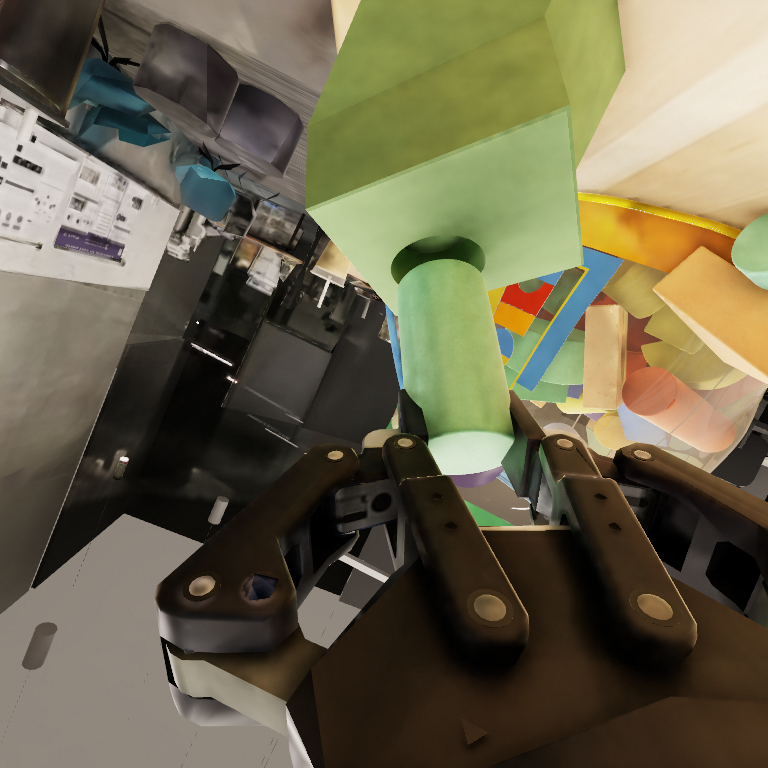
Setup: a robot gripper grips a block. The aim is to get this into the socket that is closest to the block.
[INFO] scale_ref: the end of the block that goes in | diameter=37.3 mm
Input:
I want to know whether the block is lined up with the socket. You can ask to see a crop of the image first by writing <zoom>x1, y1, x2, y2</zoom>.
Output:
<zoom>280, 60, 700, 480</zoom>
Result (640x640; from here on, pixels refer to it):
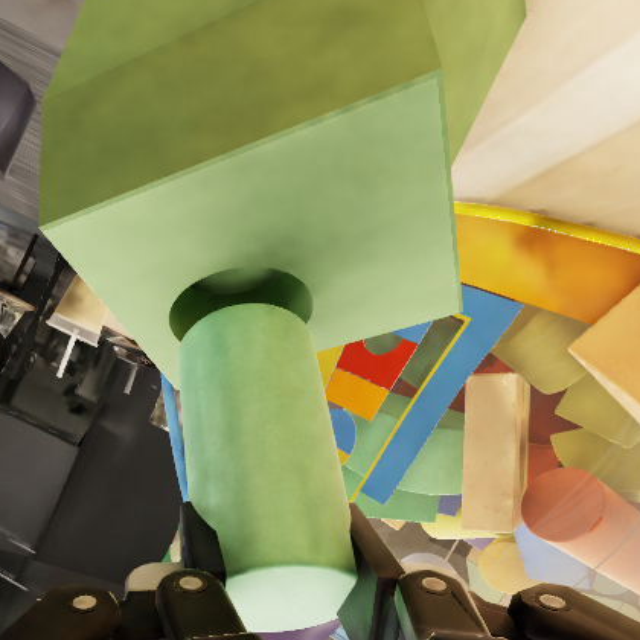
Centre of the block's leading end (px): [244, 352]
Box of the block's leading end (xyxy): [177, 301, 313, 396]
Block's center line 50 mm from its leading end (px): [264, 510]
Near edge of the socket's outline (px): [235, 267]
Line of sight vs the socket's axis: 54°
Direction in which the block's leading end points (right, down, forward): [-0.03, -0.85, 0.53]
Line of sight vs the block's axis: 47°
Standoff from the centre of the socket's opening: 12 mm
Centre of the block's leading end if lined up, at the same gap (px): [244, 351]
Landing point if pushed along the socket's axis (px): [240, 317]

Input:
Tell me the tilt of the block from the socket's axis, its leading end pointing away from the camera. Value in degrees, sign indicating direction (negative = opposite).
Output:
9

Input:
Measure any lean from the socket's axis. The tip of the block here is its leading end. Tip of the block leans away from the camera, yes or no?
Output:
Yes

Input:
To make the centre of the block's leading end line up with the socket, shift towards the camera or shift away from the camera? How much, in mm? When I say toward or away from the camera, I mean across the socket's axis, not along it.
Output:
Towards, 1 mm

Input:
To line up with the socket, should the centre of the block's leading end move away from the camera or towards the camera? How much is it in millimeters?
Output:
Towards, 1 mm
